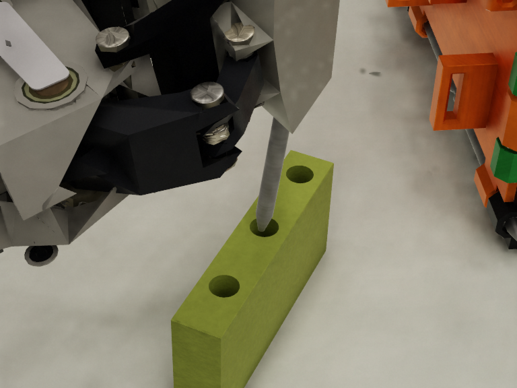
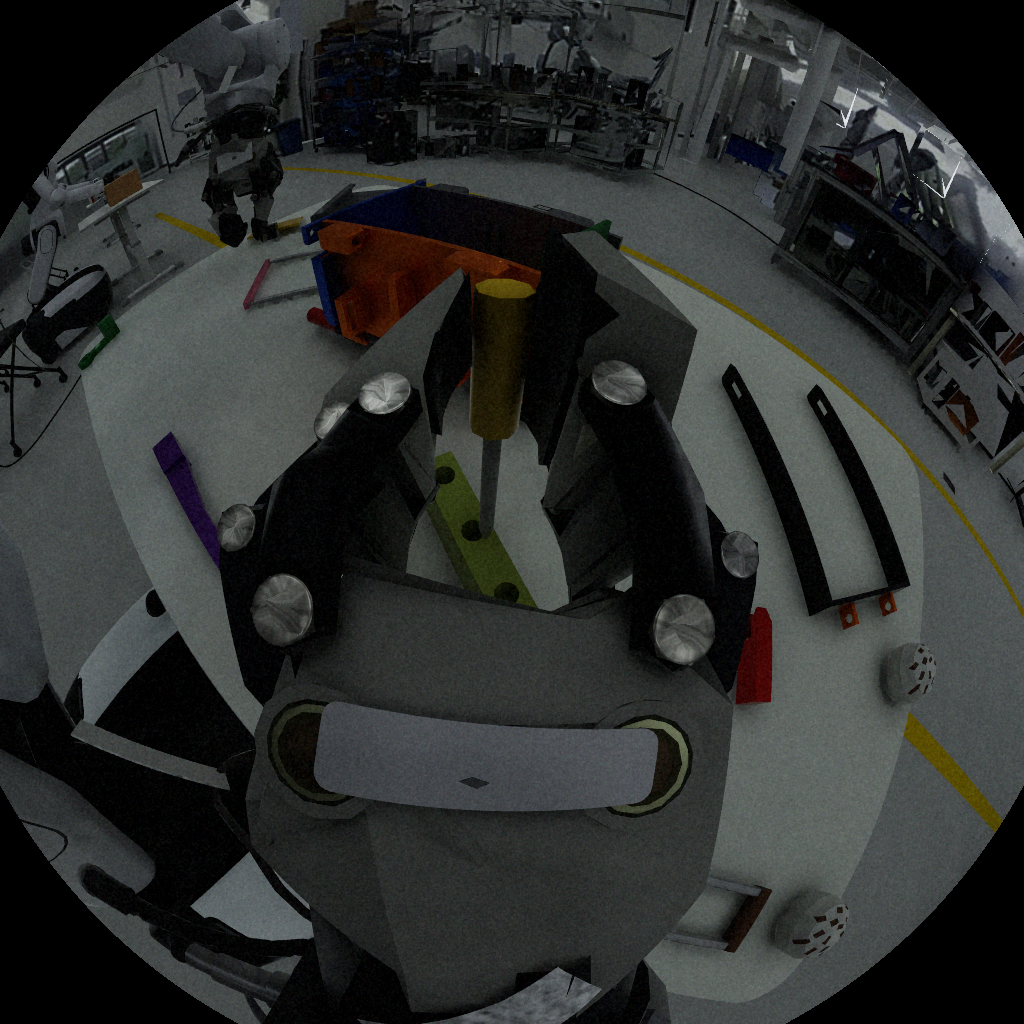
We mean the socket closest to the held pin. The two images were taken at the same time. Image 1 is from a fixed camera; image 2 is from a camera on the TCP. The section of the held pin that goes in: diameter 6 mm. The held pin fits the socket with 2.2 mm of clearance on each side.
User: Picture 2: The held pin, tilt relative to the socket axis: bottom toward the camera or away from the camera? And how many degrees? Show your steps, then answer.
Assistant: If it were straight, the held pin would be seen about 25° from end-on
It's seen about 34° from end-on
Its top leans 34 - 25 = 9° away from the camera, so its bottom points toward the camera
So: toward, 9 degrees
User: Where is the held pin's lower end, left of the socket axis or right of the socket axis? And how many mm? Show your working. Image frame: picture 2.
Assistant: Bottom at (485, 537), socket at (472, 530)
Gap along the axis ≈ 5.7 mm
Pushed straight in, it lands at (485, 543)
Its miss has a component of 12.9 px right
Scale that way ≈ 2.31 px/mm
Offset = 12.9 / 2.31 = 5.6 mm
So: right, 5.6 mm
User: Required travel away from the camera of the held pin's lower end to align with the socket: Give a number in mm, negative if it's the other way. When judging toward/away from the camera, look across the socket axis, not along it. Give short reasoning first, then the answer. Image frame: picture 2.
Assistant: Picture 2: bottom at (485, 537), socket at (472, 530)
Picture 1: bottom at (261, 230), socket at (264, 226)
Let g be the gap along the axis, d the offset away from picture 2's camera, and s the offset to the right in picture 2
s ≈ 5.6 mm
In picture 2 it looks -2.8 mm out along the axis: 0.44 g + 0.9 d - 0.03 s = -2.8
In picture 1 it looks -1.2 mm out along the axis: 0.73 g + 0.43 d - 0.53 s = -1.2
Solving: g = 5.8 mm, d = -5.8 mm
So: 5.8
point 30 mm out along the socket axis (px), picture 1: (266, 160)
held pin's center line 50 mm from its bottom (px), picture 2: (491, 449)
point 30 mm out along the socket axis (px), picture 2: (473, 494)
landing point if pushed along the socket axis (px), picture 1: (260, 242)
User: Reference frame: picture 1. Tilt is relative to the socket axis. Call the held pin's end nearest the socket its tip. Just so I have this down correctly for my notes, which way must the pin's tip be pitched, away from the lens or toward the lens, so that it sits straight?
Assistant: Away
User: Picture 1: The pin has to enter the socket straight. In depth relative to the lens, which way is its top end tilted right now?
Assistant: Away from the lens
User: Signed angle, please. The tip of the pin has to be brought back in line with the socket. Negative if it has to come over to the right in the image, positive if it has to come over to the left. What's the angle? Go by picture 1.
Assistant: -7°
